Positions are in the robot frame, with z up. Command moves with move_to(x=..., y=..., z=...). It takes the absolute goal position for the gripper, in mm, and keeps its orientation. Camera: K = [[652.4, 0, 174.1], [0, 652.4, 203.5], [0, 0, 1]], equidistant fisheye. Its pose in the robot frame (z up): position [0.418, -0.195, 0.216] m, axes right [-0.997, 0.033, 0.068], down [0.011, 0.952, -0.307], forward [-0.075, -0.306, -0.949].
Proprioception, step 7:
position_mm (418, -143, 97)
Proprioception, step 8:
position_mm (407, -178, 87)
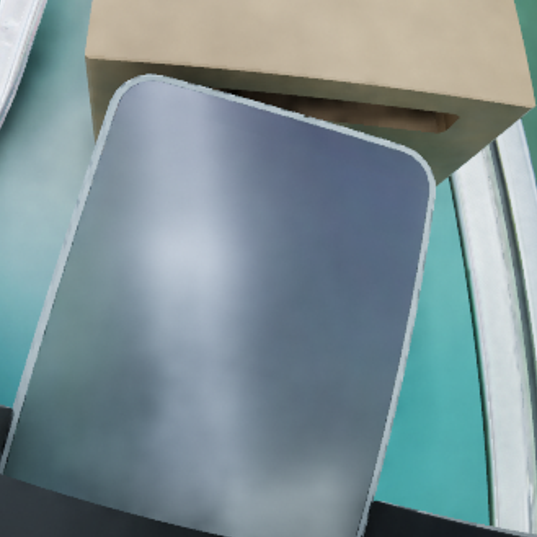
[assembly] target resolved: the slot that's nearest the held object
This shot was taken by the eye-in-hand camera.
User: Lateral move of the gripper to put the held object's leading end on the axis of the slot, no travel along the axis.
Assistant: move_to(x=397, y=-177, z=76)
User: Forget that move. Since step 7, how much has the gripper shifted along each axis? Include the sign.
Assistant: (-11, -35, -10)
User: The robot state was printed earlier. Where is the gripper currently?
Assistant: (407, -178, 87)
